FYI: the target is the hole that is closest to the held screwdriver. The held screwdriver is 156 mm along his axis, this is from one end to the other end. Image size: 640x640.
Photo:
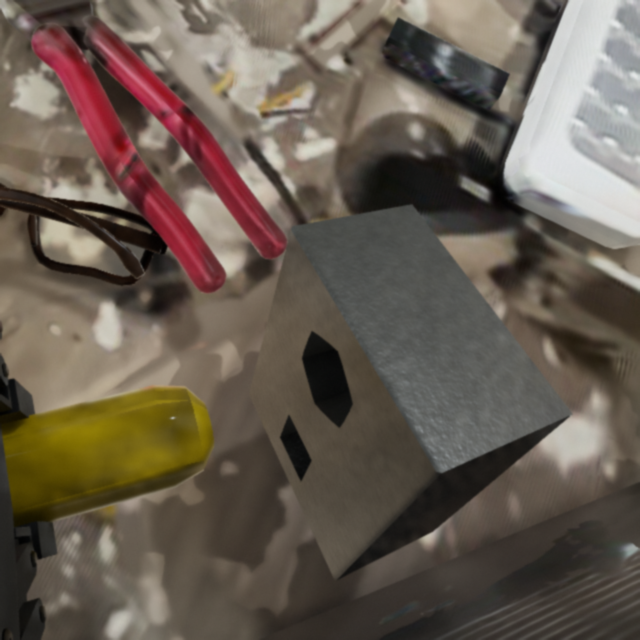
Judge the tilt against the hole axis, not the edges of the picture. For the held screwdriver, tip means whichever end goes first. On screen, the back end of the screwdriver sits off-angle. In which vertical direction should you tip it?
Down
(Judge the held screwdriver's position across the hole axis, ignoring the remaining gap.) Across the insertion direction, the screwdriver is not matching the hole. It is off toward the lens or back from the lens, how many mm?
Back from the lens, 8.9 mm.
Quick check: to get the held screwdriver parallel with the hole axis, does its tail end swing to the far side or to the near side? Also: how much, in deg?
Near side, 7 degrees
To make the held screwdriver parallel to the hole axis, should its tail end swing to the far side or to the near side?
Near side
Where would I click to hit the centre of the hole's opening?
[325, 379]
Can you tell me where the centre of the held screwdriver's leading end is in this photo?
[209, 425]
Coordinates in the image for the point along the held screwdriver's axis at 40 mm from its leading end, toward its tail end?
[48, 464]
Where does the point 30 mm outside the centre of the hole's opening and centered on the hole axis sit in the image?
[224, 412]
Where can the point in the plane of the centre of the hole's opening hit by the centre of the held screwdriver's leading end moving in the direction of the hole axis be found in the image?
[315, 390]
